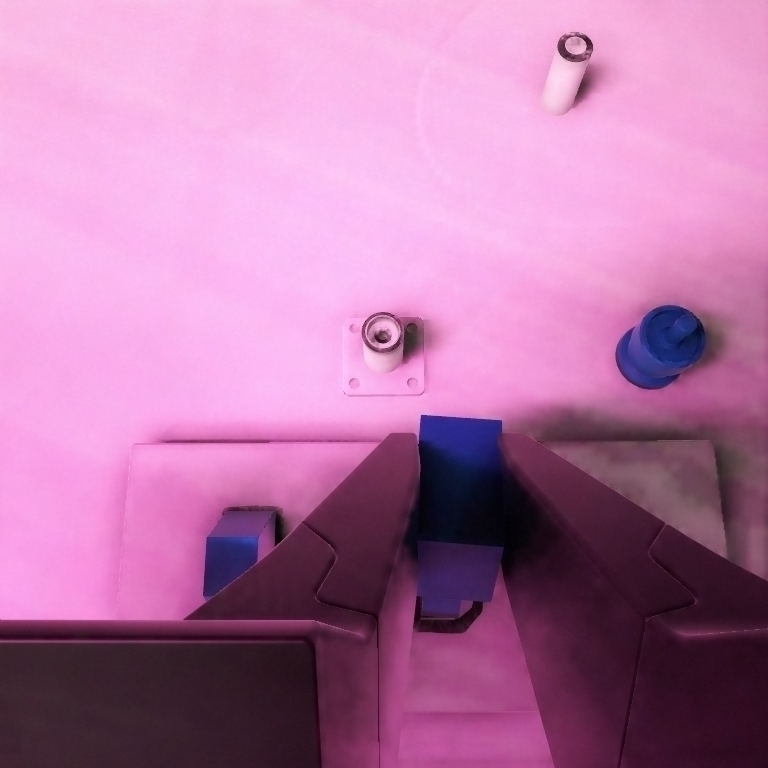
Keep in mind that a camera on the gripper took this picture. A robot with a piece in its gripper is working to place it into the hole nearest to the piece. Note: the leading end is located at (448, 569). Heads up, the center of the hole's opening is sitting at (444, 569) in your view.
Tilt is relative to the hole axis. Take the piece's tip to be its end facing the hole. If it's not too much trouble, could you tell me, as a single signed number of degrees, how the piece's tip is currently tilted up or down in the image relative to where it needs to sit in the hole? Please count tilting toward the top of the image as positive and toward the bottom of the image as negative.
-27°

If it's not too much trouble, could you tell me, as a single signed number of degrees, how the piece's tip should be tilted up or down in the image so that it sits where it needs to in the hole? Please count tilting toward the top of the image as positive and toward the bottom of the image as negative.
+27°

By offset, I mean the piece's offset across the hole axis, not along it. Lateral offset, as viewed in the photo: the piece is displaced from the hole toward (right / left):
Left

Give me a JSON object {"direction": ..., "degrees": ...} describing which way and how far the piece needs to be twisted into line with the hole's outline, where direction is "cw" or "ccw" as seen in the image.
{"direction": "ccw", "degrees": 5}

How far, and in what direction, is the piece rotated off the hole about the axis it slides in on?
5 degrees clockwise

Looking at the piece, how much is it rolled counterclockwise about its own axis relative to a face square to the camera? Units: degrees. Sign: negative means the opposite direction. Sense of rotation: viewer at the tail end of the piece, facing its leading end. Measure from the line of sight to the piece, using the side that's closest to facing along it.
4
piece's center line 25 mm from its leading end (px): (458, 482)
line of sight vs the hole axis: 4 degrees
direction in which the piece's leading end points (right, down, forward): [0.01, 0.67, 0.74]

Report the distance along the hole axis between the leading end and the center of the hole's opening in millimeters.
Can't tell exactly from nearly end-on: about 15 to 31 mm. A look from the side would help.
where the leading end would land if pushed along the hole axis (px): (440, 571)
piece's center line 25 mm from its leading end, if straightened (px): (462, 565)
